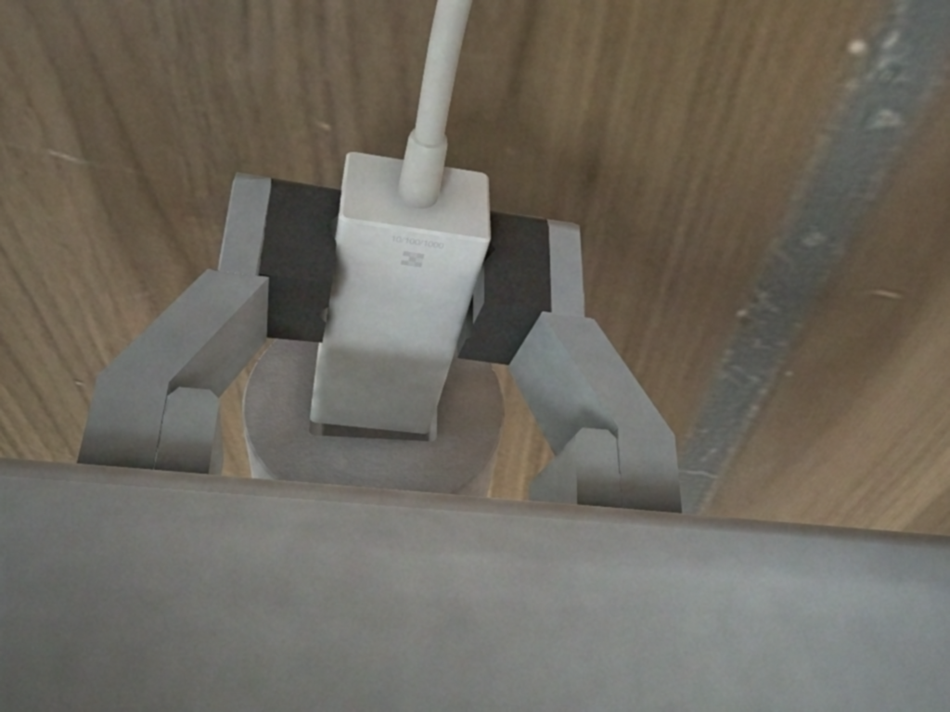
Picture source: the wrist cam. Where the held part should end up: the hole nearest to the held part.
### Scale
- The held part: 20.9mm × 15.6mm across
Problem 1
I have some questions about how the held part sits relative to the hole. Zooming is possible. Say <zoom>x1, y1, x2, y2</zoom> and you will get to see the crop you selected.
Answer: <zoom>110, 60, 640, 590</zoom>
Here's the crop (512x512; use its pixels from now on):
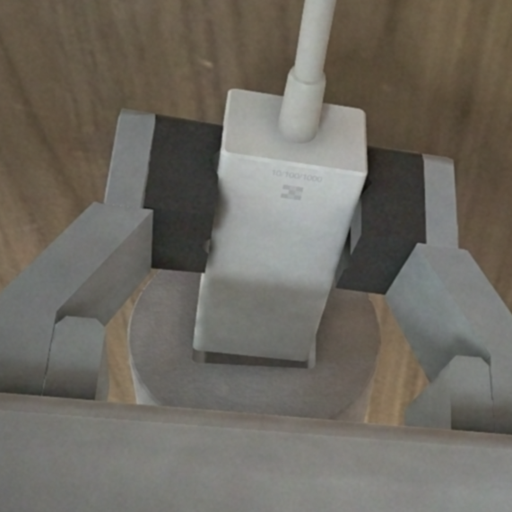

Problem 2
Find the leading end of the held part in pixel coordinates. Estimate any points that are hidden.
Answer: (253, 322)

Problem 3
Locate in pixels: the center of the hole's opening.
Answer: (256, 327)

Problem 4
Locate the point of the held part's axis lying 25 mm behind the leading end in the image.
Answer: (271, 236)

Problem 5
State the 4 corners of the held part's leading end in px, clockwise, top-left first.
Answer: (200, 282), (309, 294), (307, 363), (192, 352)

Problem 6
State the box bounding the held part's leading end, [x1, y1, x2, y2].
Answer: [192, 282, 309, 363]

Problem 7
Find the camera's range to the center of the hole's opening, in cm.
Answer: 15.9 cm

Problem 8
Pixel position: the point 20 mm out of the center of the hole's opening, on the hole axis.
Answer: (259, 258)

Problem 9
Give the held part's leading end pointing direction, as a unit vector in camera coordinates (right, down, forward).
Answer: [-0.21, 0.59, 0.78]

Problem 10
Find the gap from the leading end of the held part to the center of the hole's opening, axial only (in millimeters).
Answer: 2

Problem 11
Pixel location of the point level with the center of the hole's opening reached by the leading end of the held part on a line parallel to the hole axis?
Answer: (252, 329)

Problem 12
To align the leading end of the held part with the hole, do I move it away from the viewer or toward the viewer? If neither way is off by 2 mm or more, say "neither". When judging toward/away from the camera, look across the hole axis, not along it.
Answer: neither

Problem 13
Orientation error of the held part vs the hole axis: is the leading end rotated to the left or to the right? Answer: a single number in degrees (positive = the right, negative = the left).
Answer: -6

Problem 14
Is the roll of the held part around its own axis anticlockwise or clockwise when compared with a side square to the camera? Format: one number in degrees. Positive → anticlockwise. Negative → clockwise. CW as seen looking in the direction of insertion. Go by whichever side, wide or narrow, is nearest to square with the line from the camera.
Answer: 7

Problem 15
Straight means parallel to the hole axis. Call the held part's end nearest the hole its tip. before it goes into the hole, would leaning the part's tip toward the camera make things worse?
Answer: no

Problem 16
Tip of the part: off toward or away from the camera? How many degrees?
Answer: Away, 2°
